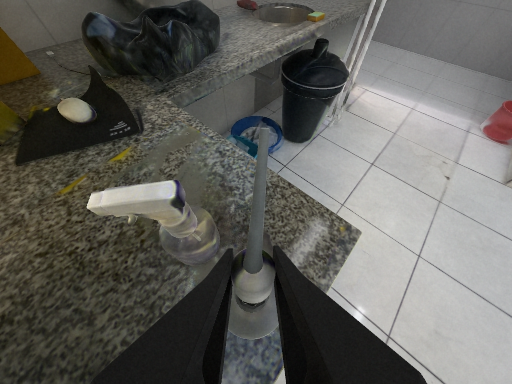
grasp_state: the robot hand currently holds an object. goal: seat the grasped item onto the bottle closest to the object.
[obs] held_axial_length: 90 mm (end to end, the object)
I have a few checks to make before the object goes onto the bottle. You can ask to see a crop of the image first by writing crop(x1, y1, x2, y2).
crop(170, 200, 310, 340)
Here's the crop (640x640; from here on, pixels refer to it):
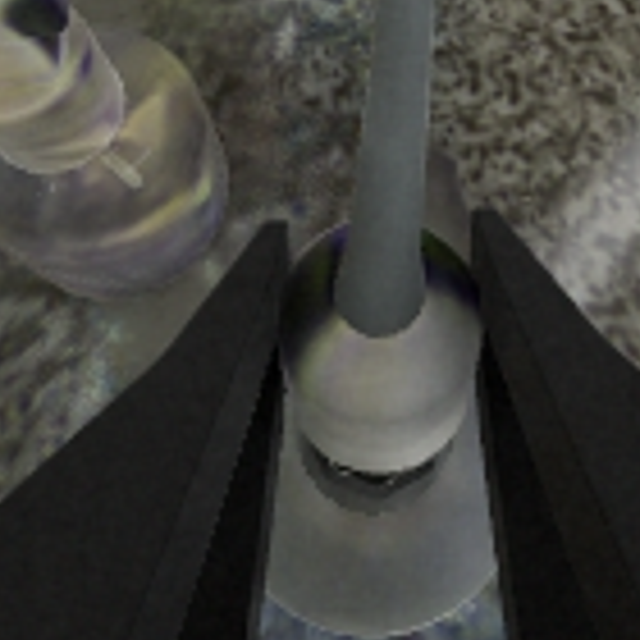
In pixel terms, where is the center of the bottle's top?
(376, 412)
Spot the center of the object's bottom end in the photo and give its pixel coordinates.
(379, 368)
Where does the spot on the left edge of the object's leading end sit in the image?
(287, 368)
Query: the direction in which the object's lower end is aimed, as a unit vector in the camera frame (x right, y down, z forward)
[-0.01, 0.72, 0.69]
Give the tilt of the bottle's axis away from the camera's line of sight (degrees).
4°
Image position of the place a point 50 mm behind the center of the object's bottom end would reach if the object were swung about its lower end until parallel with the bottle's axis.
(389, 298)
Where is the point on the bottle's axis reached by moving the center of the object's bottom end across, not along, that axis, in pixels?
(376, 410)
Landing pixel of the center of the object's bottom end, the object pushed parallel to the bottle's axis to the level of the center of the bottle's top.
(379, 371)
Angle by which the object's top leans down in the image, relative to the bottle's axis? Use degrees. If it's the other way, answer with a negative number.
-14
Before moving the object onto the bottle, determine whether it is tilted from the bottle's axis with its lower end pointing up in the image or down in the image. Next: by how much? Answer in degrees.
down, 14°
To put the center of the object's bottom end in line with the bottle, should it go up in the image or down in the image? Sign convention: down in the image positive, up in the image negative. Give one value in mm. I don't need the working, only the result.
+5.0
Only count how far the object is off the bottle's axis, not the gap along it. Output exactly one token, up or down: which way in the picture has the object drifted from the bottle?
up
